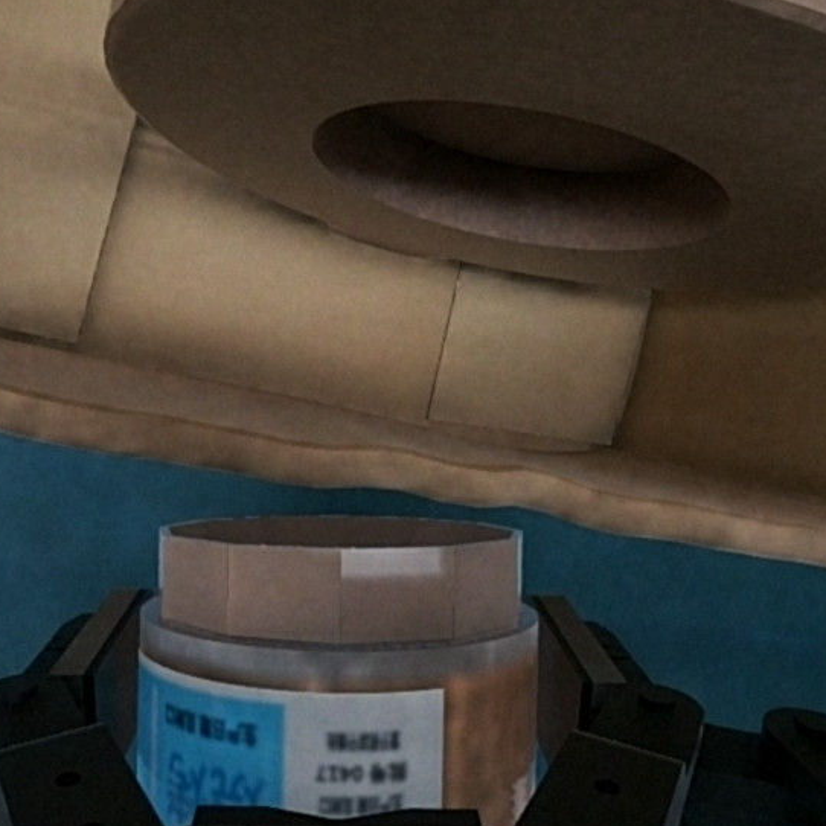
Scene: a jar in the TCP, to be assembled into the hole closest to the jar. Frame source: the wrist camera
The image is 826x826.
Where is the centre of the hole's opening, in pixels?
[511, 190]

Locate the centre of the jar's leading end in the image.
[341, 527]

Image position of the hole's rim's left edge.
[313, 150]

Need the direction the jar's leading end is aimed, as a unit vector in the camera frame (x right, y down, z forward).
[0.02, -1.00, -0.01]

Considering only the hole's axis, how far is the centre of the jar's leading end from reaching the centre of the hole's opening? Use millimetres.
63.1 mm

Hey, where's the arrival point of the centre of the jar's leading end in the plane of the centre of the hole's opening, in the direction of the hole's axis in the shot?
[422, 170]

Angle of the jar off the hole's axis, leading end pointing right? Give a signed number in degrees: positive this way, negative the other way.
-12

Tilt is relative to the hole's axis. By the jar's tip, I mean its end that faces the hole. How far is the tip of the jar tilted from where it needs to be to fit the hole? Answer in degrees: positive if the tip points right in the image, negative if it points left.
-12°

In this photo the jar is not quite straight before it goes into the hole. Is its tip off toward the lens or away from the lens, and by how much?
Away from the lens, 3°

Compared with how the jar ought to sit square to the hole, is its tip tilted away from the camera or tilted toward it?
Away from the camera

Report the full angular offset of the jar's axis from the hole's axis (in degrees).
12°
